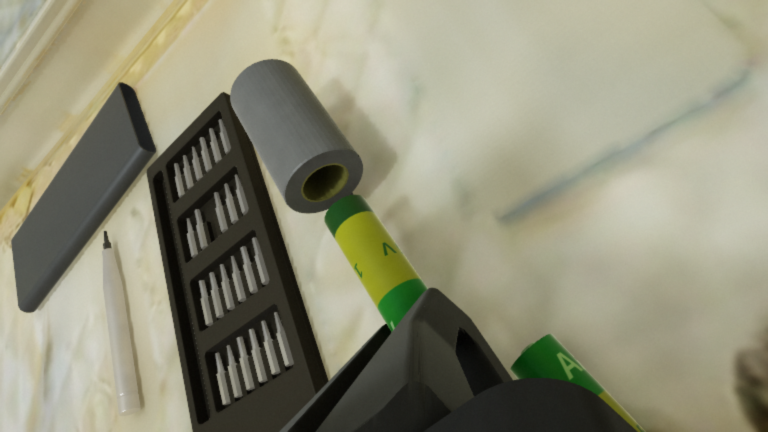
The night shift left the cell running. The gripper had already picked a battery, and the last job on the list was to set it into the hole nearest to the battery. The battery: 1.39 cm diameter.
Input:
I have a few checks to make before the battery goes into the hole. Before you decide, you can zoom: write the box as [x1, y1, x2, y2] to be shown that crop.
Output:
[200, 120, 440, 360]
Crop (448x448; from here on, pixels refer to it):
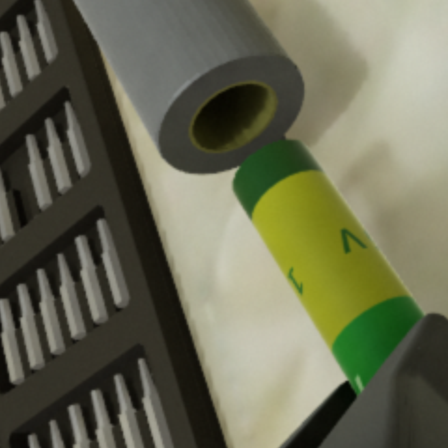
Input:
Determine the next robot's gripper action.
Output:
It's lined up and straight, so guide it straight in.
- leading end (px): (270, 169)
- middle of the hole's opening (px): (234, 118)
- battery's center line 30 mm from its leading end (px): (366, 315)
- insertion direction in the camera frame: [-0.49, -0.71, 0.50]
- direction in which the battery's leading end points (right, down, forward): [-0.50, -0.70, 0.52]
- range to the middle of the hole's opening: 14.7 cm
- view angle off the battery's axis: 56°
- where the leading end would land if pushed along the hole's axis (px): (236, 117)
